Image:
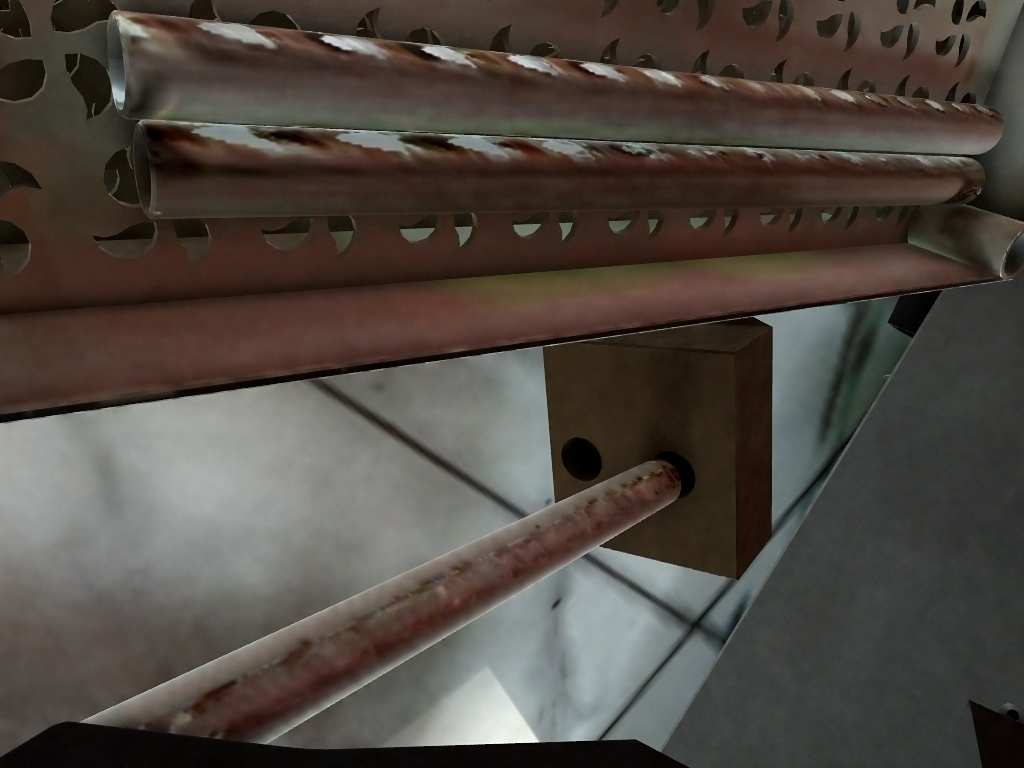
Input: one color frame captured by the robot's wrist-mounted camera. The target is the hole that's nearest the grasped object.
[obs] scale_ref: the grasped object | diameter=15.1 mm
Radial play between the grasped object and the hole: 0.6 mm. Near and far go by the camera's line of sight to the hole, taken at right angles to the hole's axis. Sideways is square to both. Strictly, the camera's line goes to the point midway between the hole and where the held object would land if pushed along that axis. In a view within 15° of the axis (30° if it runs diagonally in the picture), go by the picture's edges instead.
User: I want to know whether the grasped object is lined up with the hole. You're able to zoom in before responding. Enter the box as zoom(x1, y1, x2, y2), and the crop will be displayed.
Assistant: zoom(550, 400, 730, 580)
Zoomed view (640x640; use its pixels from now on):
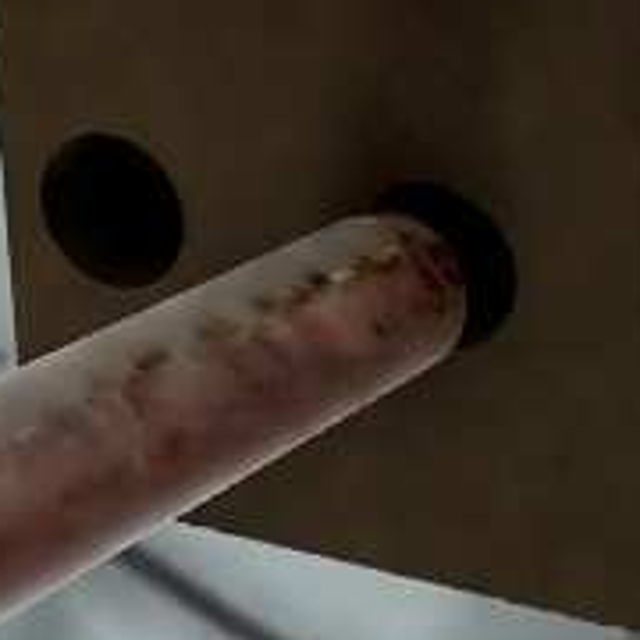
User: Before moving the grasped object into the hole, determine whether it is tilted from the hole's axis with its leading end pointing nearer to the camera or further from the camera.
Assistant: further
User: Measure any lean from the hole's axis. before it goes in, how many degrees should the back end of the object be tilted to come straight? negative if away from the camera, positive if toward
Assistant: -8°
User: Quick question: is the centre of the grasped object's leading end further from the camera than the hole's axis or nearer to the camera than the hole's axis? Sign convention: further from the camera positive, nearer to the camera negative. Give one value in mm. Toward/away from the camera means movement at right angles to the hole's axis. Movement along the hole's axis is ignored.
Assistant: 3
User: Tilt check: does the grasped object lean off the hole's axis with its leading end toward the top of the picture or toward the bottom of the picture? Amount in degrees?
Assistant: down, 6 degrees
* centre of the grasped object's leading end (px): (390, 290)
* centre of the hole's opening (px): (431, 266)
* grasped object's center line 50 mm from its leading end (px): (120, 432)
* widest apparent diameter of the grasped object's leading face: 170 px
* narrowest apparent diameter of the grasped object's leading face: 147 px
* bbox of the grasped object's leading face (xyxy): [314, 208, 468, 372]
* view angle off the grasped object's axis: 28 degrees
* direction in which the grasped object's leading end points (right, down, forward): [0.56, -0.12, 0.82]
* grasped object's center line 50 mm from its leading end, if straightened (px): (109, 532)
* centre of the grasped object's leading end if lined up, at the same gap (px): (419, 277)
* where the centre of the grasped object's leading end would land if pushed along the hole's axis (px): (402, 280)
